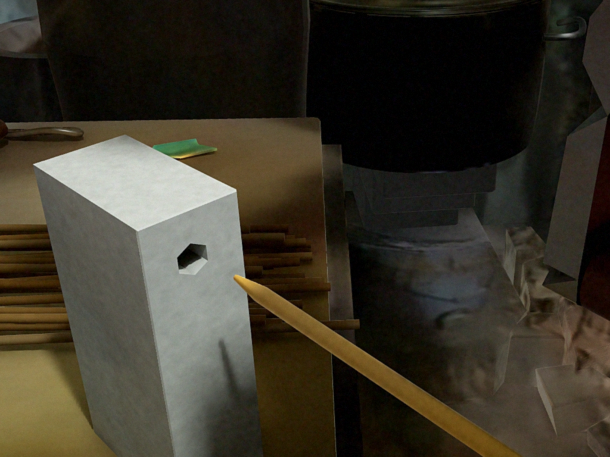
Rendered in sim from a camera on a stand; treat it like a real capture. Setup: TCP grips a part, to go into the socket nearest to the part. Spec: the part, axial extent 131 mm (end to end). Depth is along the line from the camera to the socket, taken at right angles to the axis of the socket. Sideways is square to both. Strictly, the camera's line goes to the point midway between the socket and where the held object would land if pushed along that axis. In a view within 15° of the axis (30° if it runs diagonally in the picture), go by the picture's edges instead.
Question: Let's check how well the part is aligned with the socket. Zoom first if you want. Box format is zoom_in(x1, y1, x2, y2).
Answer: zoom_in(90, 150, 290, 350)
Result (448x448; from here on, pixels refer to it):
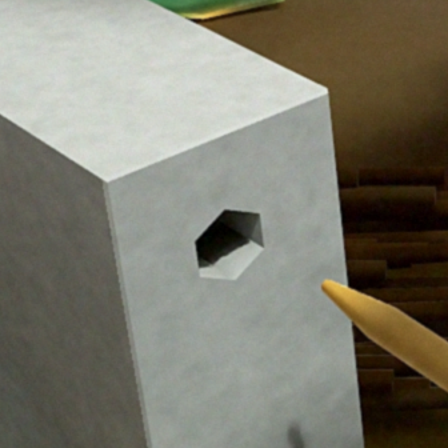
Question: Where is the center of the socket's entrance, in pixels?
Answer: [230, 245]
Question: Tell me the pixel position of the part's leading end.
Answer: [326, 285]
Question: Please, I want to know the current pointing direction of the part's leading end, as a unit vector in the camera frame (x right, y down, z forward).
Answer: [-0.67, -0.38, 0.63]
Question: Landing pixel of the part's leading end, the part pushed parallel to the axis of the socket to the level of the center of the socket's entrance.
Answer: [246, 236]
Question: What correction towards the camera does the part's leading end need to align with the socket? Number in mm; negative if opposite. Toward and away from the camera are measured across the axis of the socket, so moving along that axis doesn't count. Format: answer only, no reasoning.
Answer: 1.3
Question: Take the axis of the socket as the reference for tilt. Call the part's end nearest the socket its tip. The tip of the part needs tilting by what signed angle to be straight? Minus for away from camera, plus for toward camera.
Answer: -4°
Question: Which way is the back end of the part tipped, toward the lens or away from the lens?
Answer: Away from the lens
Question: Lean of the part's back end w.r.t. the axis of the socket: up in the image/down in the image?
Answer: Down
